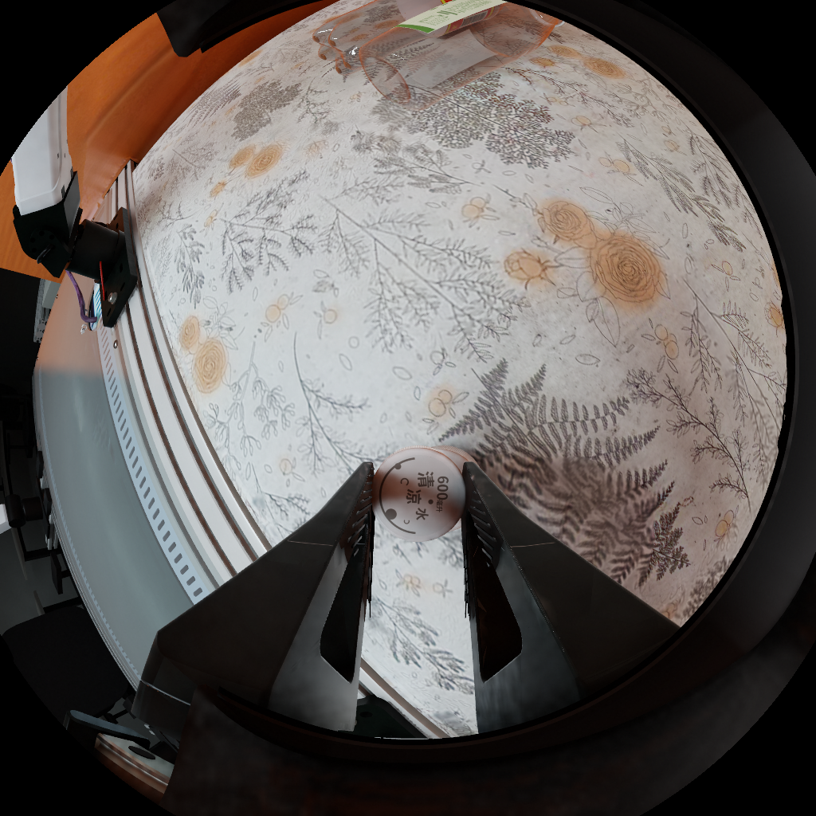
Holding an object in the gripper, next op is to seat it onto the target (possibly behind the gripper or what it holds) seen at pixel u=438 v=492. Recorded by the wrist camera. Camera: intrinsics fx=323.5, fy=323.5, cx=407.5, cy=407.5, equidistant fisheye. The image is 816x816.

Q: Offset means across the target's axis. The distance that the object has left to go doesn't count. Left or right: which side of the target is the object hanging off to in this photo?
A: left

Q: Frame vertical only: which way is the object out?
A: Toward the top

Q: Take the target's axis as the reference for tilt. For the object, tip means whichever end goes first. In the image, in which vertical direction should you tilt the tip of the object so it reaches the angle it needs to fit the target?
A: Up

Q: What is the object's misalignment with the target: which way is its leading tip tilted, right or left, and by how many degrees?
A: Left, 14 degrees

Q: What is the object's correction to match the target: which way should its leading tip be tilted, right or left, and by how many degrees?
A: Right, 14 degrees
